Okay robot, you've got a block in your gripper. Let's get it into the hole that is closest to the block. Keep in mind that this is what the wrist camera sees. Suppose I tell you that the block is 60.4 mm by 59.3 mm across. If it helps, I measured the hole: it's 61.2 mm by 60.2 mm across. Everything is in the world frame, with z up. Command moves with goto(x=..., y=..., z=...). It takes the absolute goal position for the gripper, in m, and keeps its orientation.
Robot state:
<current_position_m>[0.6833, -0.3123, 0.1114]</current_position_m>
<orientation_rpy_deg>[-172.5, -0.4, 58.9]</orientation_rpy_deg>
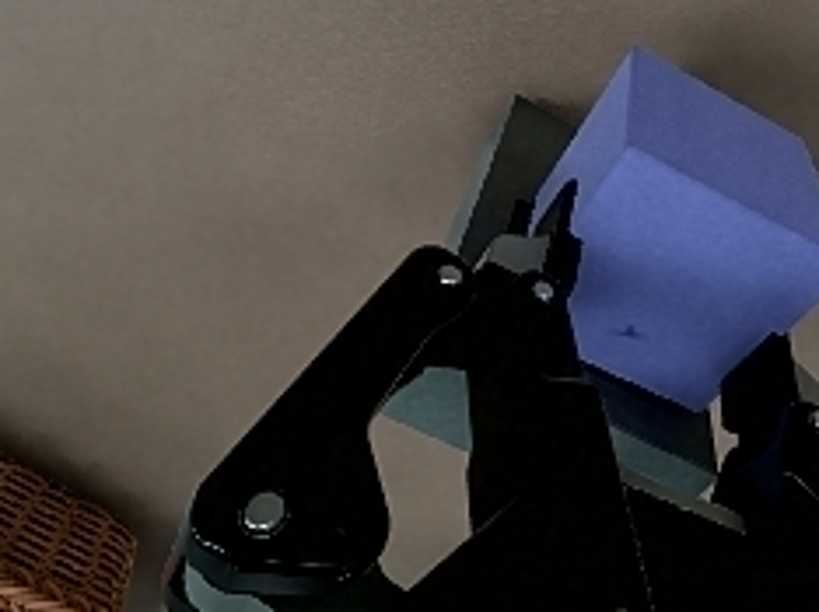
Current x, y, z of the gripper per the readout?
[0.6833, -0.3123, 0.1114]

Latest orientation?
[-172.5, -0.4, 58.9]
